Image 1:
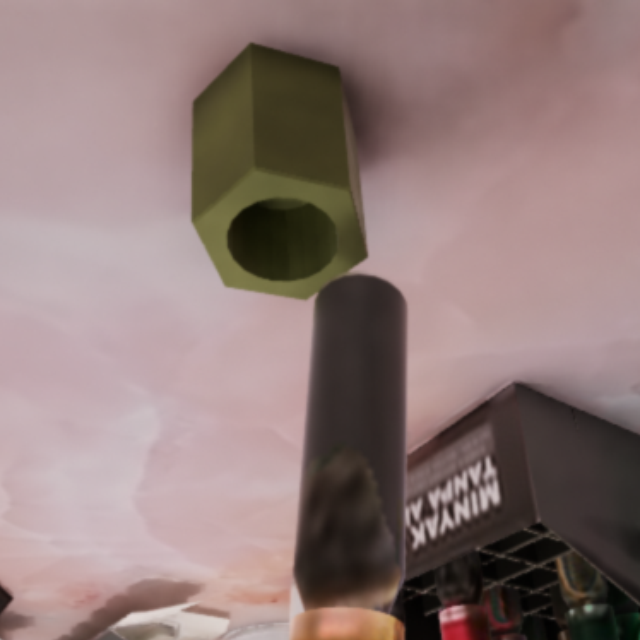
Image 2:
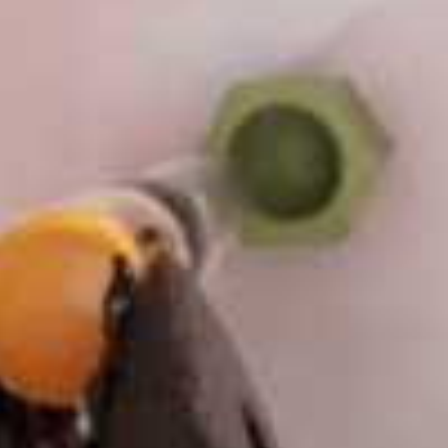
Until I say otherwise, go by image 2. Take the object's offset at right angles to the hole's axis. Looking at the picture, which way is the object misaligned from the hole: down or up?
Down
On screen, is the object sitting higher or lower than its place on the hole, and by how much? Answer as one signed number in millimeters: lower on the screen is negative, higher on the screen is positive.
-6.1 mm
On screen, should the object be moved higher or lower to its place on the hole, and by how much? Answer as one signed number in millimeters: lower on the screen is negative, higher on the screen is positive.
+6.1 mm
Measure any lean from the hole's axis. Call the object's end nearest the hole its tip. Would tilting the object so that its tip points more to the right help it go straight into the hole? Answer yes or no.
yes
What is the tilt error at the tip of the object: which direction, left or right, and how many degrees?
Left, 7°
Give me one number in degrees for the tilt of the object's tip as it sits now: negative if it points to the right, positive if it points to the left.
+7°
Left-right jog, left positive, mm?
-11.6 mm
